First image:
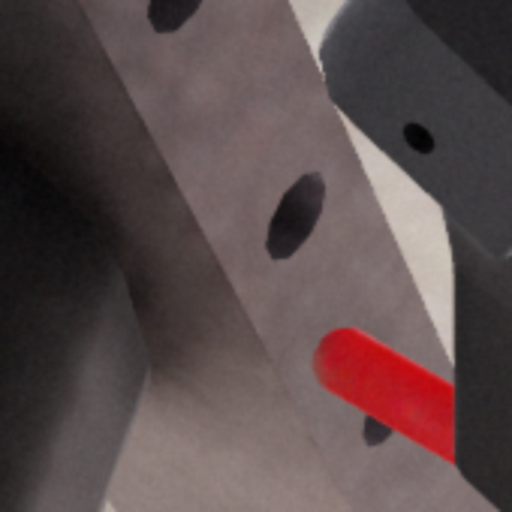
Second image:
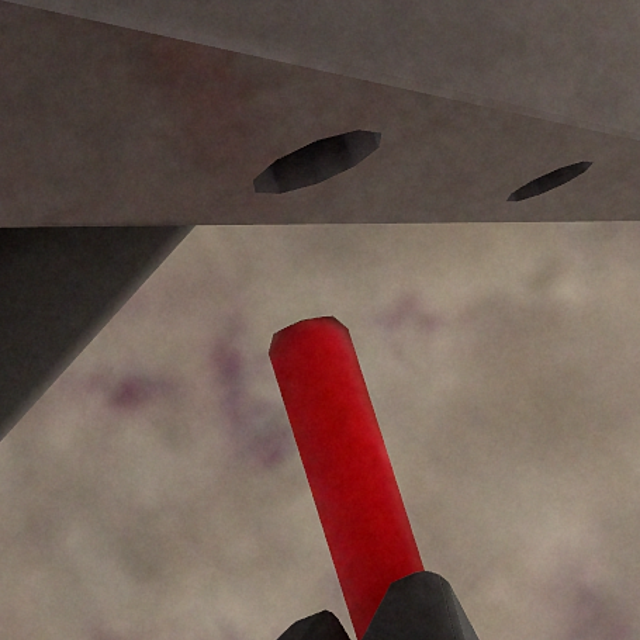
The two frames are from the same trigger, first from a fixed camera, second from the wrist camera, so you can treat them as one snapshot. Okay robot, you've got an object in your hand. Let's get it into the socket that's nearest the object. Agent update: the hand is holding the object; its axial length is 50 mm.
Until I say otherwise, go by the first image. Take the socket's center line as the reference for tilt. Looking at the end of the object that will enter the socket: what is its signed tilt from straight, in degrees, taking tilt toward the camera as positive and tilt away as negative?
-3°

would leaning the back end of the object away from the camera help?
yes
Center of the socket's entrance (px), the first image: (296, 216)
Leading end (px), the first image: (323, 348)
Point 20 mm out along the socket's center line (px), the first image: (473, 307)
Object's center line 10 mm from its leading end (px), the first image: (407, 397)
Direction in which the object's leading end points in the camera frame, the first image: [-0.82, -0.46, 0.35]
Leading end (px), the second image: (301, 320)
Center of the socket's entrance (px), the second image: (317, 163)
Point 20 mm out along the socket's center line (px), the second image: (430, 448)
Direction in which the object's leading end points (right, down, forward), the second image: [-0.30, -0.95, 0.07]
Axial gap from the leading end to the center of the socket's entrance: 7.9 mm
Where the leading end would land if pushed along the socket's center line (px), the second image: (262, 220)
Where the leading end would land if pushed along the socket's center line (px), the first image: (254, 312)
